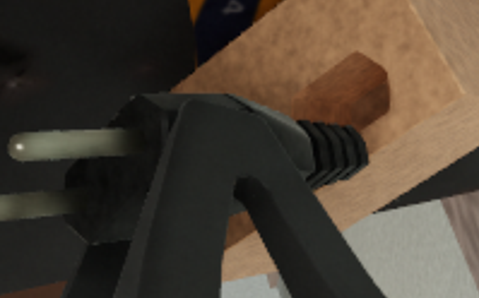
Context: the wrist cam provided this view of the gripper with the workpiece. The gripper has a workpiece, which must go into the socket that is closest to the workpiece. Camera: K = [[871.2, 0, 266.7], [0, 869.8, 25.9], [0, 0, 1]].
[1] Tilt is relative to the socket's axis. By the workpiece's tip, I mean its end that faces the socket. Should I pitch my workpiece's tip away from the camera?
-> Yes.

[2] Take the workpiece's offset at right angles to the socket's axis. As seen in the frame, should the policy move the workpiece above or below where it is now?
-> Above

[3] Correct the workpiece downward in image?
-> No

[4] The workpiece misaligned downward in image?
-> Yes

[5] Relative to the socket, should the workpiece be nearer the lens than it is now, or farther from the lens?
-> Farther

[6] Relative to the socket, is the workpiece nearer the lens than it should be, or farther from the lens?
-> Nearer

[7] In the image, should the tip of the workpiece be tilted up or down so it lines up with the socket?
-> down

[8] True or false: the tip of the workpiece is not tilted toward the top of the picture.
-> False
